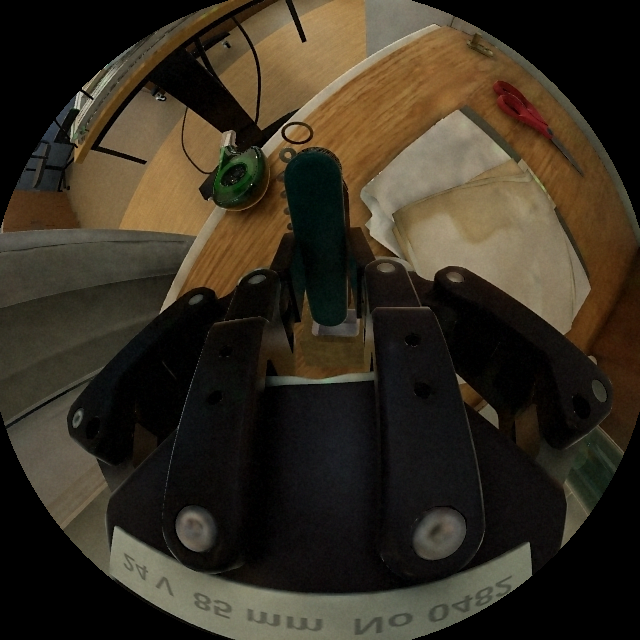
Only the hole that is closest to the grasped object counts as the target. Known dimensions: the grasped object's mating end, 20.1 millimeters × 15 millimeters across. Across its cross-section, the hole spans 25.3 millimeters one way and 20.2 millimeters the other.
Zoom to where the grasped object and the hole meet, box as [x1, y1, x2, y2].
[220, 190, 430, 400]
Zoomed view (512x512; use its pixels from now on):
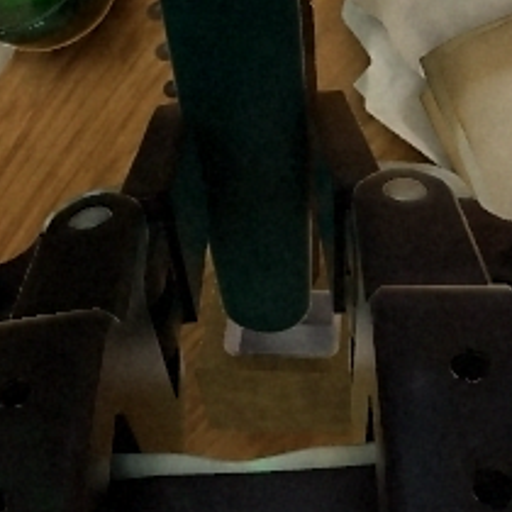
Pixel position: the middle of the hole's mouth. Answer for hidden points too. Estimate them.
(283, 321)
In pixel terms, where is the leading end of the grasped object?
(270, 312)
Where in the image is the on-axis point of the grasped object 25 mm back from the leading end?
(260, 235)
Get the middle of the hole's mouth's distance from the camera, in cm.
13.6 cm
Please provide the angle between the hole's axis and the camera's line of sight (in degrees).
43
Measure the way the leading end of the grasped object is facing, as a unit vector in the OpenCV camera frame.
[0.11, 0.62, 0.77]
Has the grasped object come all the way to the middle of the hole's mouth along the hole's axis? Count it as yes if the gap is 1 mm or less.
No
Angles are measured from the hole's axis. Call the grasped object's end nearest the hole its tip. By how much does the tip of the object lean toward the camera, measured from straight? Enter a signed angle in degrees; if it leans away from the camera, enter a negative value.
-4°
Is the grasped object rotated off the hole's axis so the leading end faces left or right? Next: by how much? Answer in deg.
1° right
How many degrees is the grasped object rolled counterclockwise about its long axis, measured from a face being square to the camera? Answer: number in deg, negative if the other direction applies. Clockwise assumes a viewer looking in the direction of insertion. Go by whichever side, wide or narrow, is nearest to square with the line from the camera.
-9
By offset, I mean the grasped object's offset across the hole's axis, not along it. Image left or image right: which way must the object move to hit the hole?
Image right
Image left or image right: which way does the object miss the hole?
Image left
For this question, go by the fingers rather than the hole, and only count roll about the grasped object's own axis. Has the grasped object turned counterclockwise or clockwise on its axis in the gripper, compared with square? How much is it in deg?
6° clockwise
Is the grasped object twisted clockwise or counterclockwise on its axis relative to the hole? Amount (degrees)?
2° counterclockwise
